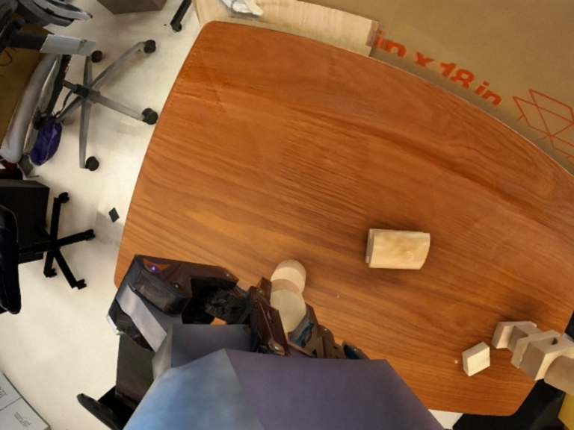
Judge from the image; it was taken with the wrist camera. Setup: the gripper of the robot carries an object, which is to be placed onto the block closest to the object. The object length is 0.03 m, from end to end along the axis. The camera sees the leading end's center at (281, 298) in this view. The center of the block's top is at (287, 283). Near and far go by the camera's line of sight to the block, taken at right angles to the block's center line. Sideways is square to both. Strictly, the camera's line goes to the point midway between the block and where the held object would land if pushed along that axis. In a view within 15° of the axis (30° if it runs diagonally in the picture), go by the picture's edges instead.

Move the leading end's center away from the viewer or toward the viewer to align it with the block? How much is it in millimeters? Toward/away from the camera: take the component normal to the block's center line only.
0 mm
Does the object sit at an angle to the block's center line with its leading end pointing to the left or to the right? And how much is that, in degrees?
Left, 7°
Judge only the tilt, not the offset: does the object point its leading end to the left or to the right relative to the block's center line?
Left
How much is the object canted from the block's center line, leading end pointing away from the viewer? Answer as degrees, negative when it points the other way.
6
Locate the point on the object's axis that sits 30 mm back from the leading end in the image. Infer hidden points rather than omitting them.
(282, 312)
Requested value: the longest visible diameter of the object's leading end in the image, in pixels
41 px
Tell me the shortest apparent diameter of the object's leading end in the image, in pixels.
38 px
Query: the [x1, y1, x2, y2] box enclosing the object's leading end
[260, 278, 301, 316]
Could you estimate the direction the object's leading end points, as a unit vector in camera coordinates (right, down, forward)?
[-0.04, 0.01, 1.00]
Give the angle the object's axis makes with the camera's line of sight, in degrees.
17°
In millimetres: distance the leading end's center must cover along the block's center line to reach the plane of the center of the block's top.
Hard to tell at this size: about 18 to 42 mm. A closer look would help.
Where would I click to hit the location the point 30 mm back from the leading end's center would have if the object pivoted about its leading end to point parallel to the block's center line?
(274, 314)
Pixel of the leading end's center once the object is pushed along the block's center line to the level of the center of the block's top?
(286, 283)
